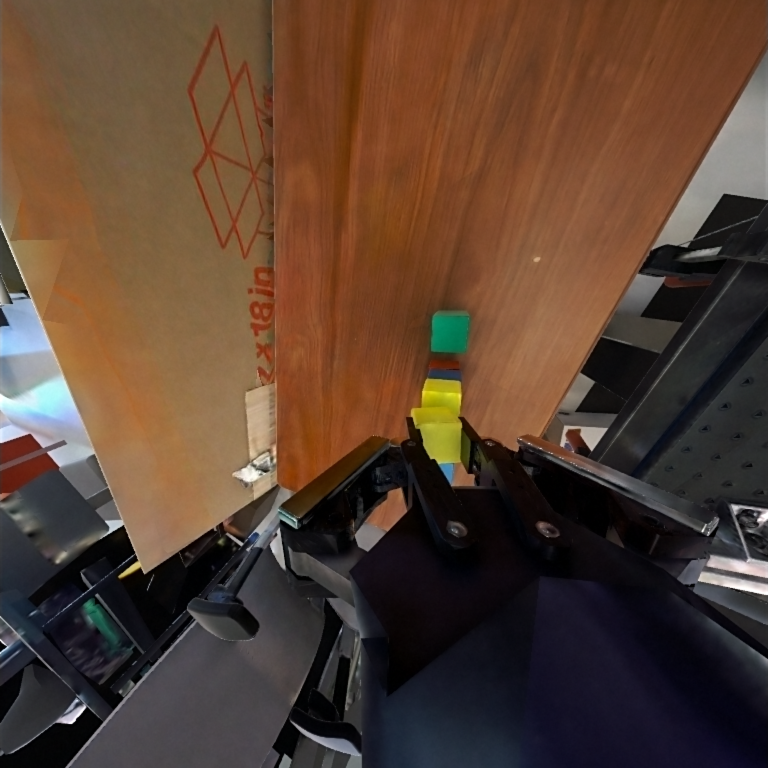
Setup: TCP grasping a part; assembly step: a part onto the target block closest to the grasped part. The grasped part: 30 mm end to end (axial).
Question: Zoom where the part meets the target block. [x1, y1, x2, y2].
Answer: [360, 360, 490, 490]
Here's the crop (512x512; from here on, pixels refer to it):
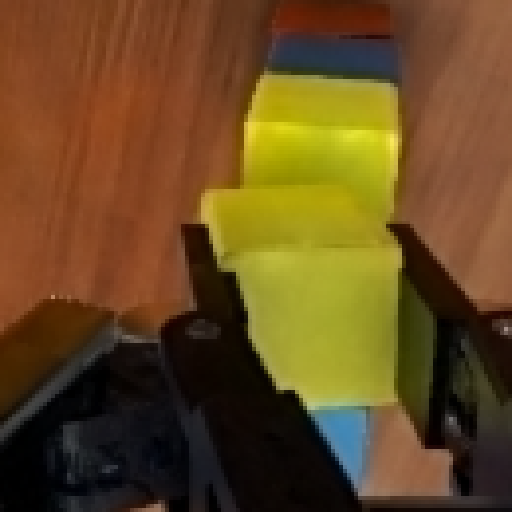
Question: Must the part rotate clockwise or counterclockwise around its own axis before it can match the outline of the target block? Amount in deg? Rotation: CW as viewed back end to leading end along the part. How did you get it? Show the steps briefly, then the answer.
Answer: Across its leading end, its midline runs from (203, 260) to (355, 251)
Matched to the target block, that would run from (203, 254) to (355, 256)
So it's rolled about 4° counterclockwise
=> 4 deg clockwise
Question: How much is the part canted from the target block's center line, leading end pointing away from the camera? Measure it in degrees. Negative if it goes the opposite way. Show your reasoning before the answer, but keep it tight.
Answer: Leading end at (279, 255)
20 mm back along its center line: (301, 302)
If it were straight, that would be at (268, 315)
The difference has a component of 16.1 px closer to the camera
At about 4.94 px/mm, that's 16.1 / 4.94 = 3.3 mm
Its back end leans asin(3.3 / 20) = 9° that way, so its leading end points farther from the camera
=> +9
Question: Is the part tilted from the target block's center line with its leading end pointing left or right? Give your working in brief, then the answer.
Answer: Leading end at (279, 255)
20 mm back along its center line: (301, 302)
If it were straight, that would be at (268, 315)
The difference has a component of 30.5 px right
At about 6.04 px/mm, that's 30.5 / 6.04 = 5.0 mm
Its back end leans asin(5.0 / 20) = 14° that way, so its leading end points left
=> Left
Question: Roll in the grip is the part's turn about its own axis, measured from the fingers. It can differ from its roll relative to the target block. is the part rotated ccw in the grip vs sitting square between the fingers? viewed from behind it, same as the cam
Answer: yes
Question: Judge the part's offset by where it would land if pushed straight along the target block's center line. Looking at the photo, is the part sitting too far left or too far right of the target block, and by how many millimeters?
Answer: Too far left, 6.0 mm
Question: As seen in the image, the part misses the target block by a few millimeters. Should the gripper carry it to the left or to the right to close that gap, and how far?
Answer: To the right, 6.0 mm
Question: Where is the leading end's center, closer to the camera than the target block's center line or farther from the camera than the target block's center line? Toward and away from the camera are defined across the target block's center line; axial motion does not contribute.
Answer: Closer
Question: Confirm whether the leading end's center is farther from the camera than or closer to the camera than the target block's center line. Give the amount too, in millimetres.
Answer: 5.7 mm closer
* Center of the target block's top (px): (309, 266)
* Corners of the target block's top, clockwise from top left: (244, 120), (401, 135), (370, 401), (231, 377)
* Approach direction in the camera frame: [0.28, -0.35, 0.89]
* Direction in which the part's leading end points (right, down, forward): [0.01, -0.22, 0.97]
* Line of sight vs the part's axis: 25 deg
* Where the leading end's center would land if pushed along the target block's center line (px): (282, 236)
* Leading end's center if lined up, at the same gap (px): (307, 287)
